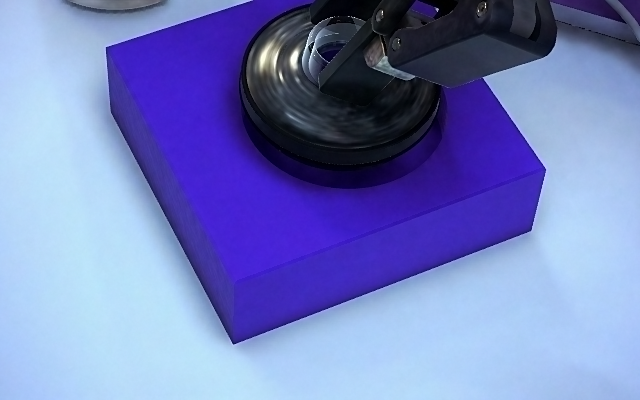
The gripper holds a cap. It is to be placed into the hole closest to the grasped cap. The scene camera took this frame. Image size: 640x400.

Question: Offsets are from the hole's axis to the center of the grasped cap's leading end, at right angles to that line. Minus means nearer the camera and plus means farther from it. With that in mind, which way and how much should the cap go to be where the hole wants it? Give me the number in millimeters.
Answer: +8.4 mm
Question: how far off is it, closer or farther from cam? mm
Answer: closer, 8.4 mm
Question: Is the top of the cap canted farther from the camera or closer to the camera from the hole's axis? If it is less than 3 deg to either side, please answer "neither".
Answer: neither
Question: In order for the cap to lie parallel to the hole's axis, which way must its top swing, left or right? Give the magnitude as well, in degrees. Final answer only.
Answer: Left, 1 deg
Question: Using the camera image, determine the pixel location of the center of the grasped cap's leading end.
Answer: [338, 100]
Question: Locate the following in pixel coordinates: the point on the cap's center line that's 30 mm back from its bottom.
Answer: [344, 48]
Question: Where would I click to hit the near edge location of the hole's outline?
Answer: [337, 188]
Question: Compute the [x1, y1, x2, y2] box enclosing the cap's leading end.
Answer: [249, 33, 426, 171]
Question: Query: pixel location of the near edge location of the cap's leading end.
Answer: [332, 170]
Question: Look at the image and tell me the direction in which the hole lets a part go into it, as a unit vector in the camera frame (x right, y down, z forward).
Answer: [-0.05, 0.60, 0.80]
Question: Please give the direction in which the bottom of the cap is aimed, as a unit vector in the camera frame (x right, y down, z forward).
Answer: [-0.07, 0.60, 0.80]
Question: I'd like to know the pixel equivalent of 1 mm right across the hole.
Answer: 2.5
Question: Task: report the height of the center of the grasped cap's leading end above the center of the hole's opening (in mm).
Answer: 13.2 mm
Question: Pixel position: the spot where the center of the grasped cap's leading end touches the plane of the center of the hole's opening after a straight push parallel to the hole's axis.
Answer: [336, 121]
